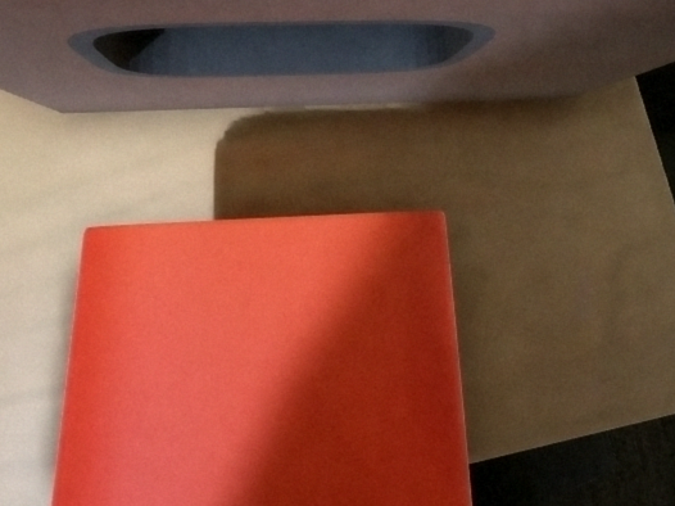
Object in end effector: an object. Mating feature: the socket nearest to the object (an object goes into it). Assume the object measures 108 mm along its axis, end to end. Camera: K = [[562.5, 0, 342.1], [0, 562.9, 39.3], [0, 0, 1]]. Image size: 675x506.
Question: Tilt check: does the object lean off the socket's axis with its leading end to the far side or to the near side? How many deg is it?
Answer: Far side, 5°
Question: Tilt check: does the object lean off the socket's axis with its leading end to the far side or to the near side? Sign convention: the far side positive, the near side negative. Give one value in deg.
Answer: 5
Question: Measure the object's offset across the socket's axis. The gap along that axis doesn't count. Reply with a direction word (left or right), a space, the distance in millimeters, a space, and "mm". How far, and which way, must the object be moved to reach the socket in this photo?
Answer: right 2.5 mm
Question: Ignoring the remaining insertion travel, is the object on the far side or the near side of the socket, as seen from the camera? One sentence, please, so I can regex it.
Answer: It is on the far side.
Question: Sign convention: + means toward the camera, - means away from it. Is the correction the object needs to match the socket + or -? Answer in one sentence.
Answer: The correction is +.
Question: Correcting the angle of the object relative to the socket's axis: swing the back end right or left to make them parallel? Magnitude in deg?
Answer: Right, 1°
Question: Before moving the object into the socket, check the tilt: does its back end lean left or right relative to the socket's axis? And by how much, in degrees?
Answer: Left, 1°
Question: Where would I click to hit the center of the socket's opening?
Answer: [288, 53]
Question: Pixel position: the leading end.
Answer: [270, 219]
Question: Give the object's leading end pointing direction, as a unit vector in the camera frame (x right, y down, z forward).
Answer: [-0.04, -0.94, 0.35]
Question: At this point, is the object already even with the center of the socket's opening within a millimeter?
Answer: No
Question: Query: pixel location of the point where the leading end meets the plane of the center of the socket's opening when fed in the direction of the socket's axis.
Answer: [268, 63]
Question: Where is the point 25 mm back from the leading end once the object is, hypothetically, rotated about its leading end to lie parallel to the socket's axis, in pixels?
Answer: [273, 460]
